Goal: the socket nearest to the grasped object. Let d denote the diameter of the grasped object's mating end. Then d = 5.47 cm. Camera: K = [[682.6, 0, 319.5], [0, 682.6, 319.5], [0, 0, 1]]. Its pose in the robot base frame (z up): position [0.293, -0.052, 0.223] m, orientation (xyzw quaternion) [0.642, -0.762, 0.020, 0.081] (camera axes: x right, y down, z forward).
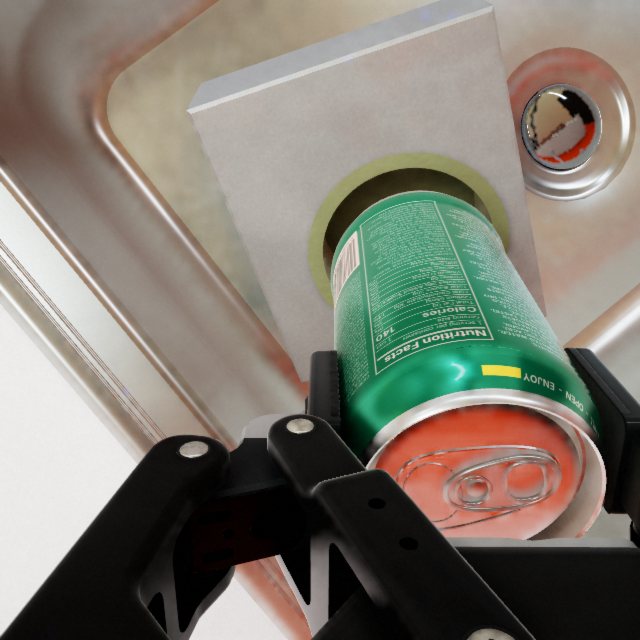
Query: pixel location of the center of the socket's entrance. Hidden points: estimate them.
[408, 250]
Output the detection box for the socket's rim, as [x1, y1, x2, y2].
[322, 167, 493, 322]
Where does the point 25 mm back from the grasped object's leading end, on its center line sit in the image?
[425, 303]
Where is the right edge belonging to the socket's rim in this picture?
[492, 224]
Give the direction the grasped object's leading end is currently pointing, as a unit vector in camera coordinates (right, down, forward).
[0.00, -0.52, 0.85]
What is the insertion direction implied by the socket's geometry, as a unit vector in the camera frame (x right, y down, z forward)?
[-0.02, -0.53, 0.85]
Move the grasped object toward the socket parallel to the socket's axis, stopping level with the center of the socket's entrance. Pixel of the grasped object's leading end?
[407, 239]
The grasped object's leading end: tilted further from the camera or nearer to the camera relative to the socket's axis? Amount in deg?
1 deg further
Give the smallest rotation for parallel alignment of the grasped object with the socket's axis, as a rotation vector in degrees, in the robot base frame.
[1, -1, 0]
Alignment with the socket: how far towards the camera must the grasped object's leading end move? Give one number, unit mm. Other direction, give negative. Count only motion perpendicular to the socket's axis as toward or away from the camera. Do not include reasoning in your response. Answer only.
-4
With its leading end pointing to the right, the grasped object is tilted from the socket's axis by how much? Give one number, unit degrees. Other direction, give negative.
1
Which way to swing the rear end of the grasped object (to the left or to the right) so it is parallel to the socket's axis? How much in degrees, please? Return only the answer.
1 deg right
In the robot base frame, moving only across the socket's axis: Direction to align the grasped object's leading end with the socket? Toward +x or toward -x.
-x
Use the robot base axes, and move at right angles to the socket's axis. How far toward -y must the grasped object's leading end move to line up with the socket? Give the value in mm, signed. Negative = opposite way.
0
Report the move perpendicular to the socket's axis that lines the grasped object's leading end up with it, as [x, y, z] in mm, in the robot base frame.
[-3.7, -0.3, -1.8]
